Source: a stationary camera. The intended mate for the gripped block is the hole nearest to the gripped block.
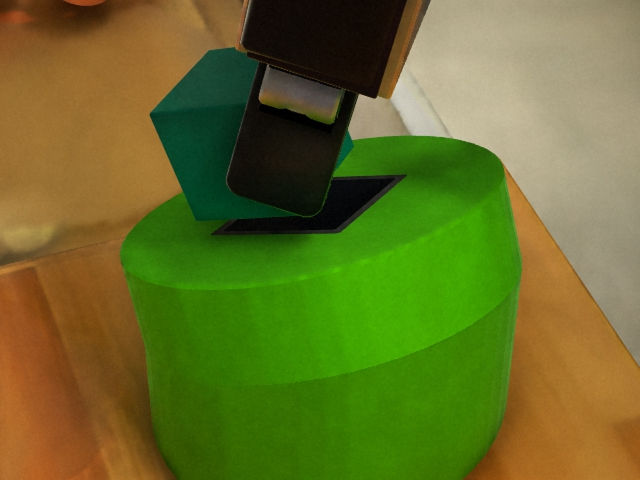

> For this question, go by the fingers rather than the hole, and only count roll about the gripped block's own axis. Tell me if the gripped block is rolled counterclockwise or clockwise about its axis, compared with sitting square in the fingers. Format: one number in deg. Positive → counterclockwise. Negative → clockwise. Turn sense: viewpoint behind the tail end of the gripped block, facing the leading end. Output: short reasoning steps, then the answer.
Across its leading end, its midline runs from (224, 188) to (329, 180)
Square in the fingers, that would run from (217, 198) to (335, 170)
So it's rolled about 18° clockwise
=> -18
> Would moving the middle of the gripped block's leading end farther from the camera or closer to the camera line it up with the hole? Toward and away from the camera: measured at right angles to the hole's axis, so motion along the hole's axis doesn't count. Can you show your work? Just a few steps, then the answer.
Leading end at (275, 184), hole at (309, 204)
Gap along the axis ≈ 7.1 mm
Pushed straight in, it lands at (282, 212)
Its miss has a component of 1.5 px closer to the camera
Scale that way ≈ 1.38 px/mm
Offset = 1.5 / 1.38 = 1.1 mm
=> farther
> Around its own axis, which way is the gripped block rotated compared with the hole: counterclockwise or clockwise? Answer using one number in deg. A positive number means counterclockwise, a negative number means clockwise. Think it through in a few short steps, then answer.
Across its leading end, its midline runs from (224, 188) to (329, 180)
Matched to the hole, that would run from (224, 187) to (329, 180)
So it's rolled about 0°
=> 0
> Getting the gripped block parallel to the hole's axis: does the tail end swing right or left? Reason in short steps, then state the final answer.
Leading end at (275, 184)
20 mm back along its center line: (245, 109)
If it were straight, that would be at (255, 102)
The difference has a component of 11.7 px left
At about 4.44 px/mm, that's 11.7 / 4.44 = 2.6 mm
Its tail end leans asin(2.6 / 20) = 7° that way, so its leading end points right
=> right
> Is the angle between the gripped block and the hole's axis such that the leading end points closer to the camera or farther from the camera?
farther
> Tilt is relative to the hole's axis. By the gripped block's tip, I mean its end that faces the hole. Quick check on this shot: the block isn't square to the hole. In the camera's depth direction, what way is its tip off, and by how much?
Away from the camera, 8°
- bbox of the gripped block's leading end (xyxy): [195, 146, 355, 222]
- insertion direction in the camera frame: [0.22, 0.92, 0.34]
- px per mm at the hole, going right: 4.3
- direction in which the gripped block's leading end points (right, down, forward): [0.33, 0.82, 0.46]
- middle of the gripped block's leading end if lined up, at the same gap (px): (303, 176)
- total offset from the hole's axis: 6.6 mm
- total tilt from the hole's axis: 11°
